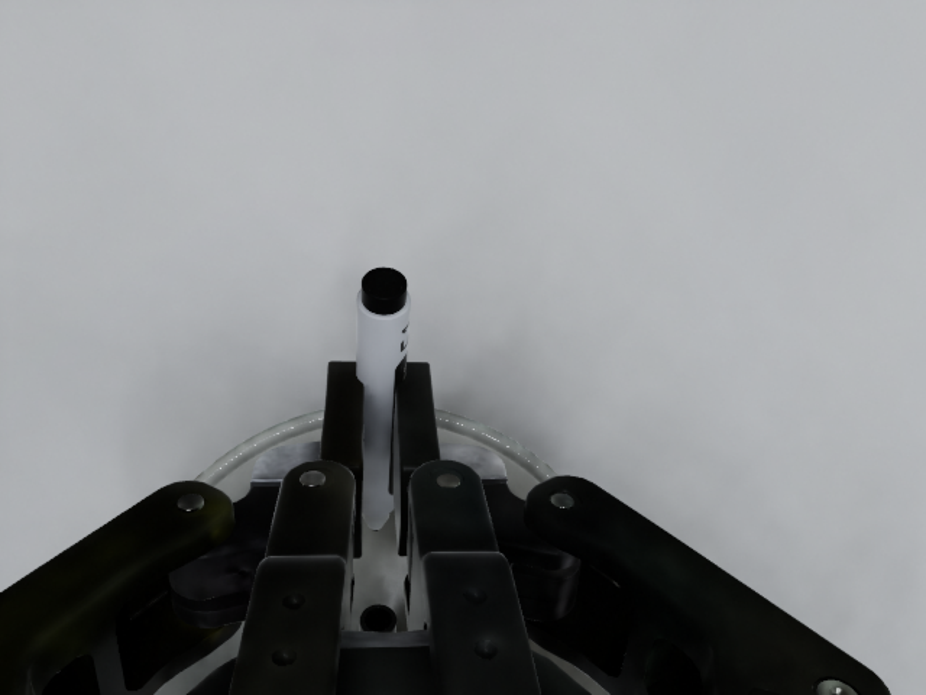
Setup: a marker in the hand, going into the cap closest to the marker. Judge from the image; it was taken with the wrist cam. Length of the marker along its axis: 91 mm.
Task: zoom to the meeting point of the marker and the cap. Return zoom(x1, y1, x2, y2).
zoom(230, 400, 480, 650)
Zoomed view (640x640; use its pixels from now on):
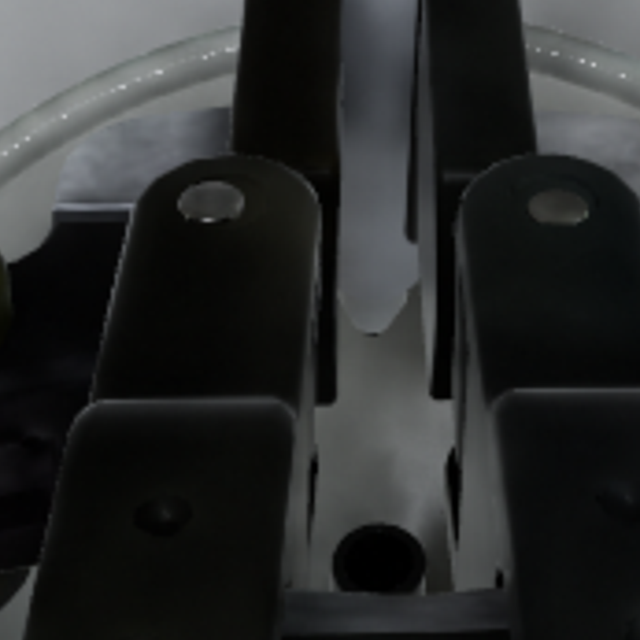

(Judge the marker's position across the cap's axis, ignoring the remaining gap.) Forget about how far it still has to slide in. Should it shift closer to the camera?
Yes

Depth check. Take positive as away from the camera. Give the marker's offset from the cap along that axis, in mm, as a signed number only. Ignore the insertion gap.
+5.0

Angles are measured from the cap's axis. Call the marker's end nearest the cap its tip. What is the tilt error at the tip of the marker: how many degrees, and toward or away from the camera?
12° away from the camera

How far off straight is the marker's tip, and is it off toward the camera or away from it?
12°, away from the camera
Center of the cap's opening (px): (379, 561)
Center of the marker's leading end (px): (371, 335)
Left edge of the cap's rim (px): (343, 561)
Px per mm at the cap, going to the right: 9.4
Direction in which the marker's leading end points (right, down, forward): [-0.09, 0.64, 0.76]
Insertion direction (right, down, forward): [-0.08, 0.79, 0.61]
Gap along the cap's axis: 30.7 mm
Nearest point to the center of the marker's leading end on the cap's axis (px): (386, 375)
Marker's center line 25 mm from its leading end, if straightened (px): (376, 158)
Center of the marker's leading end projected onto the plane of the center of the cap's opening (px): (365, 521)
